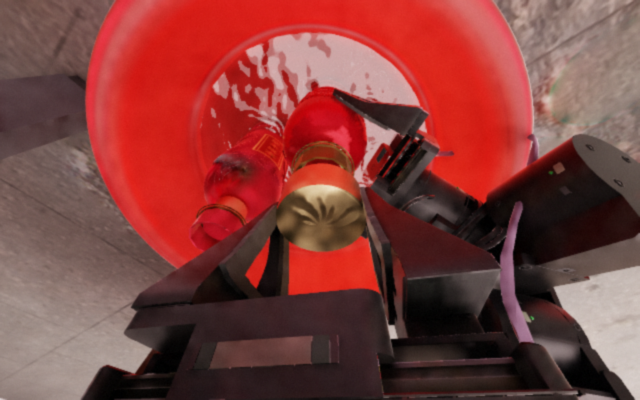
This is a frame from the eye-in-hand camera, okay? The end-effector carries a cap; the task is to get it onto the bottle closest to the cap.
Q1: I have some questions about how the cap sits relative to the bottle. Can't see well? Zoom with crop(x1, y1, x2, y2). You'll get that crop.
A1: crop(270, 140, 390, 260)
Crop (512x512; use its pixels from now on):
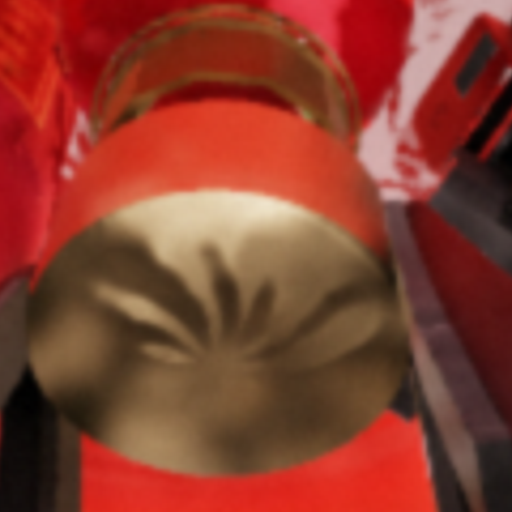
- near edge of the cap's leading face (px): (230, 98)
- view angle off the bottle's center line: 31°
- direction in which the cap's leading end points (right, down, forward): [0.03, -0.61, 0.79]
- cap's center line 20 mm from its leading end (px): (217, 341)
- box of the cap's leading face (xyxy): [56, 97, 388, 366]
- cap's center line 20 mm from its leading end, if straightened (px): (217, 335)
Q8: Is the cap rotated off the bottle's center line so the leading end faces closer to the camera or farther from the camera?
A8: closer
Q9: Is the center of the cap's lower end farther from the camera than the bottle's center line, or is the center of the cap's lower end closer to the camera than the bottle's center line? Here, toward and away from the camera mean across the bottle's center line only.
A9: closer
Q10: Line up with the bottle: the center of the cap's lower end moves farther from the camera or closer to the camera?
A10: farther
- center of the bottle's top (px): (221, 192)
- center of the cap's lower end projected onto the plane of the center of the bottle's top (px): (225, 182)
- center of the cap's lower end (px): (222, 246)
